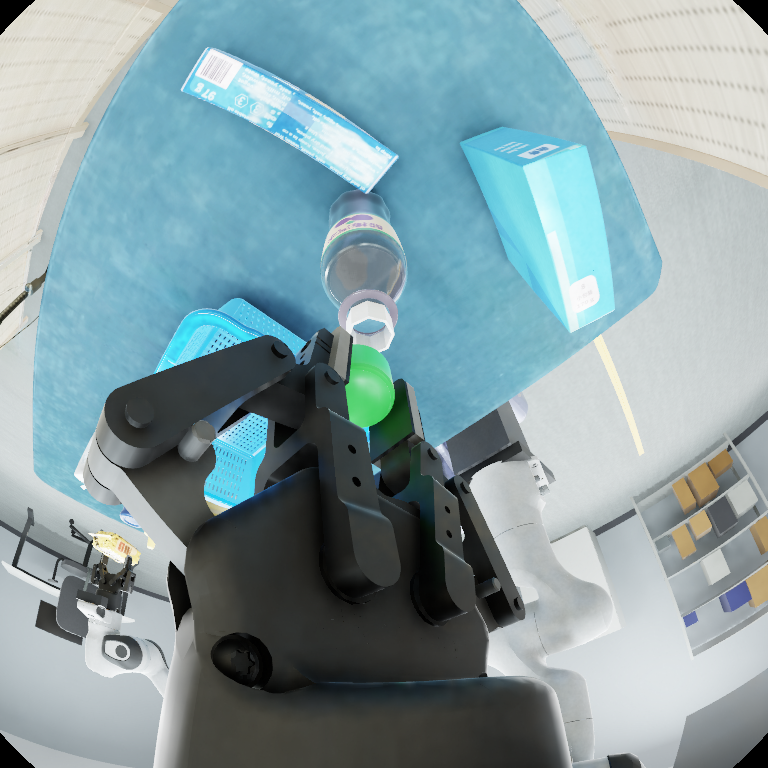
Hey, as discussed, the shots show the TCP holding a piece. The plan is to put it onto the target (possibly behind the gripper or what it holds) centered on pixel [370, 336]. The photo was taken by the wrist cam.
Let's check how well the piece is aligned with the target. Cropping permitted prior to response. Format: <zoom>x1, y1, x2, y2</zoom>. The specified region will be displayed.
<zoom>290, 290, 450, 450</zoom>
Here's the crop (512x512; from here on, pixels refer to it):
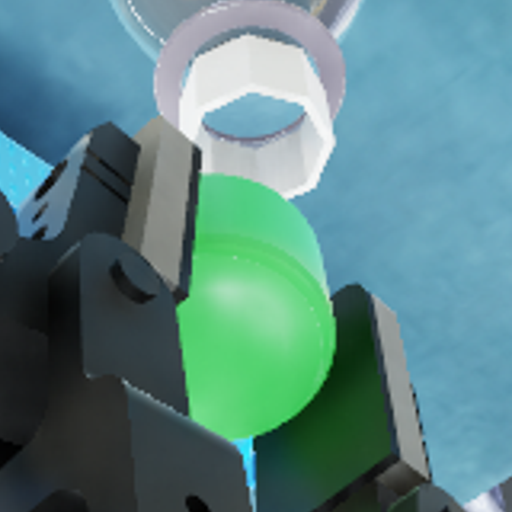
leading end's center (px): [211, 275]
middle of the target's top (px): [256, 149]
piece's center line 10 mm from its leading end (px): [212, 312]
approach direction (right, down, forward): [-0.09, -0.68, 0.73]
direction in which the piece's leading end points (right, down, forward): [-0.08, -0.51, 0.86]
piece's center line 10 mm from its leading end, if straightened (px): [213, 325]
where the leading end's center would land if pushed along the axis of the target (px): [205, 133]

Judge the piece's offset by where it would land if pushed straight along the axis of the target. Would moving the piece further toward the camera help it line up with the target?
No

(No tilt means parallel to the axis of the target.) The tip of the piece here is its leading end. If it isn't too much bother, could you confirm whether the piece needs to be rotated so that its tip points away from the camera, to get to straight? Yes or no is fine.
No

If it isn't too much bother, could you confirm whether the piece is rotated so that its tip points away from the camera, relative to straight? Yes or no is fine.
Yes
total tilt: 12°
